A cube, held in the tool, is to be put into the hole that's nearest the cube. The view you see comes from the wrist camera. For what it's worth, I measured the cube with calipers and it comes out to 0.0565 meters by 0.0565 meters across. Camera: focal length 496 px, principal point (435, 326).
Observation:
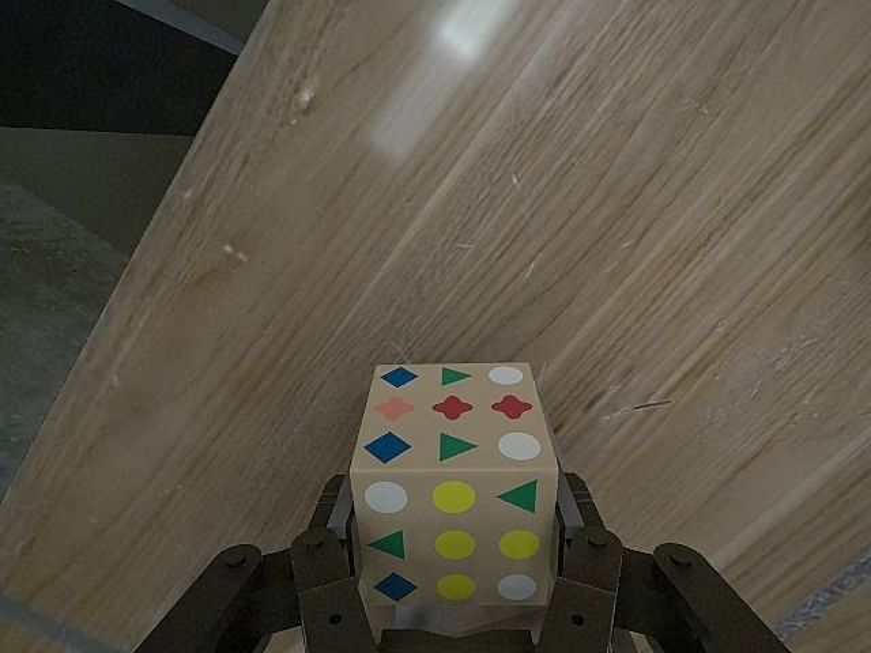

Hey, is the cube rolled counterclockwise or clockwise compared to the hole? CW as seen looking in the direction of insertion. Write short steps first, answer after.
Across its leading end, its midline runs from (379, 534) to (532, 534)
Matched to the hole, that would run from (378, 536) to (532, 531)
So it's rolled about 2° clockwise
=> Clockwise
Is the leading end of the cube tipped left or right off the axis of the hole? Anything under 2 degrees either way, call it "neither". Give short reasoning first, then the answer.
Leading end at (455, 534)
50 mm back along its center line: (452, 424)
If it were straight, that would be at (400, 423)
The difference has a component of 45.6 px right
At about 3.05 px/mm, that's 45.6 / 3.05 = 15.0 mm
Its tail end leans asin(15.0 / 50) = 17° that way, so its leading end points left
=> Left
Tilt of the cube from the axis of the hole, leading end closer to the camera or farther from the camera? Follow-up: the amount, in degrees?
Farther, 13 degrees
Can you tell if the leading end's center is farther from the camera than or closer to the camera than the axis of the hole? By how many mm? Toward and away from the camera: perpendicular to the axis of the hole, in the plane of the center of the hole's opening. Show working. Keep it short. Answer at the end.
Leading end at (455, 534), hole at (472, 554)
Gap along the axis ≈ 14.9 mm
Pushed straight in, it lands at (469, 563)
Its miss has a component of 6.8 px closer to the camera
Scale that way ≈ 1.94 px/mm
Offset = 6.8 / 1.94 = 3.5 mm
=> Closer, 3.5 mm
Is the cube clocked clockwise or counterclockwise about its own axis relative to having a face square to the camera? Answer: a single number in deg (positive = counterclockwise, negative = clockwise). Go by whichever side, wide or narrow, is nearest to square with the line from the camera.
0
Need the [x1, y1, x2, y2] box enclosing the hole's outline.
[391, 480, 567, 651]
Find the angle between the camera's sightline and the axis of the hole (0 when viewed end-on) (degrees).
48 degrees
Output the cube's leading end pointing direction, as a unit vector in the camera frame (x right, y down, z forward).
[0.03, 0.90, 0.44]
